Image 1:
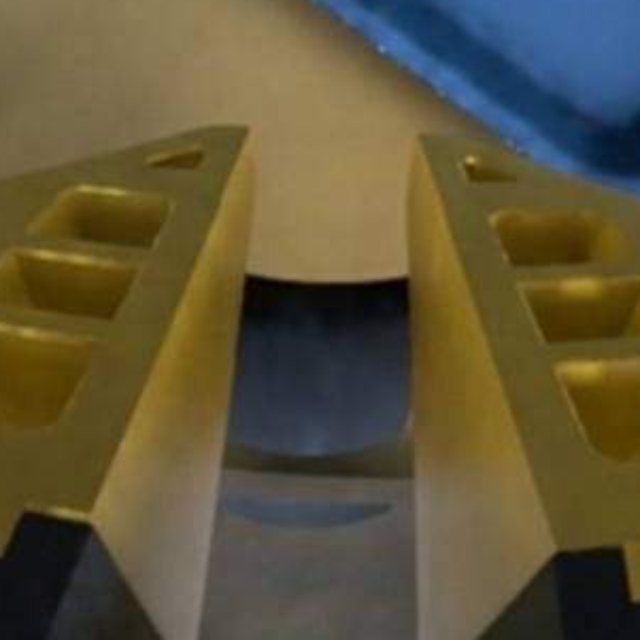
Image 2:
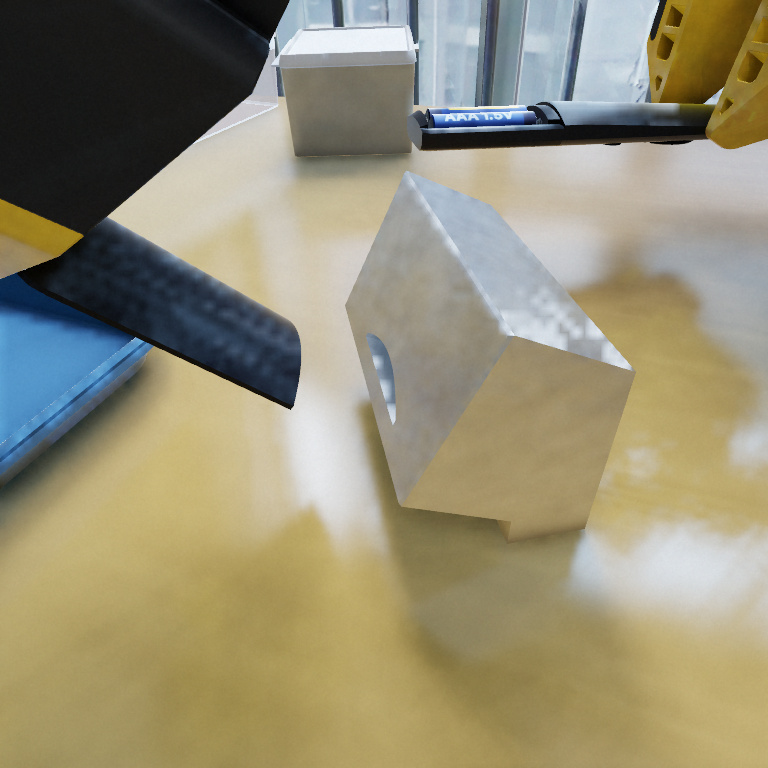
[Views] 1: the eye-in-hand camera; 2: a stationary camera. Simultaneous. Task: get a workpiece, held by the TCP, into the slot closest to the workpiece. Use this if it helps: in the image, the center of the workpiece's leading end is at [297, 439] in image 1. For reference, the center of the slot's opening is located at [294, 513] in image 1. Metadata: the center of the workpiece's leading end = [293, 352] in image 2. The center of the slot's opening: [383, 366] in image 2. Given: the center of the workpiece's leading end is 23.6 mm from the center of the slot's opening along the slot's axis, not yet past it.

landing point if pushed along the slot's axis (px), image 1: [293, 505]
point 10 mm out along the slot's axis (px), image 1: [295, 488]
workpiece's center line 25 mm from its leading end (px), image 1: [300, 386]
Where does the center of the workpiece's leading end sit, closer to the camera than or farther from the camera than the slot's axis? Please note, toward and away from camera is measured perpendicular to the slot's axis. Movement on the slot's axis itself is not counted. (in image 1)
farther
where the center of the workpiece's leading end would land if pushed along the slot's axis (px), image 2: [380, 373]
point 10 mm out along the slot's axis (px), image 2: [347, 357]
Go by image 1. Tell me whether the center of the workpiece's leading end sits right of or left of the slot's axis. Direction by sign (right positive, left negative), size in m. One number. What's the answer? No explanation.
0.000
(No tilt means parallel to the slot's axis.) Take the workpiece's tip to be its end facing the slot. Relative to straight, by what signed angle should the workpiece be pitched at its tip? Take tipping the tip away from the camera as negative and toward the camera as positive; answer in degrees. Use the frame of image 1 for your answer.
+16°
